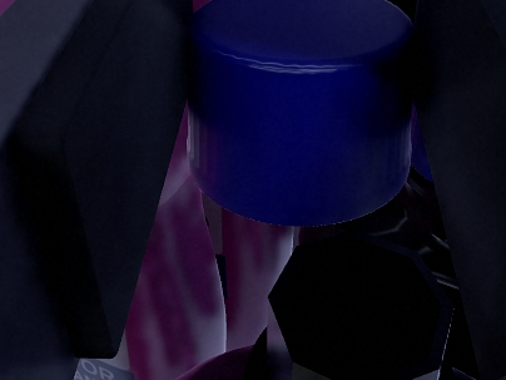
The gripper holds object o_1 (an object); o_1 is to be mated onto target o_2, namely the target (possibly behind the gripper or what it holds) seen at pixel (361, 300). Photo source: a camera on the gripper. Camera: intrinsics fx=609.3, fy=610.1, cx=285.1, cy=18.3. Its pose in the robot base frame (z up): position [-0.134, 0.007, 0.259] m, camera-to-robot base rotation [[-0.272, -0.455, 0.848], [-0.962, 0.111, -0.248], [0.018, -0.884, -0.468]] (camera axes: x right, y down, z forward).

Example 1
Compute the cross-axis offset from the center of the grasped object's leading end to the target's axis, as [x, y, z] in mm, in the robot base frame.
[-12.8, -4.7, 0.0]

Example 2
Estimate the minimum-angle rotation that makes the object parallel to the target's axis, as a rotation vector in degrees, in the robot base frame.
[-1, -6, 0]

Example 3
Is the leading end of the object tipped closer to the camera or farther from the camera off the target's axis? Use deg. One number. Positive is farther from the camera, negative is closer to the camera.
-6.3

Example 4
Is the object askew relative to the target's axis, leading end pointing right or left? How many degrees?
1.4° right

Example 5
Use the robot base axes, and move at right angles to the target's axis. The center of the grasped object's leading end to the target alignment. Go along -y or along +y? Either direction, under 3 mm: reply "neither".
-y

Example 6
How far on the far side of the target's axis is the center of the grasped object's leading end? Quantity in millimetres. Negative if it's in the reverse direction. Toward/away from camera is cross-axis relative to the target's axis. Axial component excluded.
+10.0

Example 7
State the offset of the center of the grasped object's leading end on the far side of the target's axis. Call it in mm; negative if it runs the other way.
+10.0

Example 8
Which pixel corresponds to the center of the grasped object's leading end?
[298, 153]

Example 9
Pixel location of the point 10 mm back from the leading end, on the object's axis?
[299, 84]

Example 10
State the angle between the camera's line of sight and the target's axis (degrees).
38.0

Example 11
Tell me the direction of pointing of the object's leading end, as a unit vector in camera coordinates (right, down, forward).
[-0.01, 0.93, 0.37]

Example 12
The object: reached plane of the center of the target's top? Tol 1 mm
no

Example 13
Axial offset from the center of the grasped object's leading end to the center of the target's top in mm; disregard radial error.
14.1 mm

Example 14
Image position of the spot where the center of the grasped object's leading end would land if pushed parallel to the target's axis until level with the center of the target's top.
[295, 231]

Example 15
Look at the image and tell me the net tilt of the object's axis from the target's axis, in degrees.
6.5
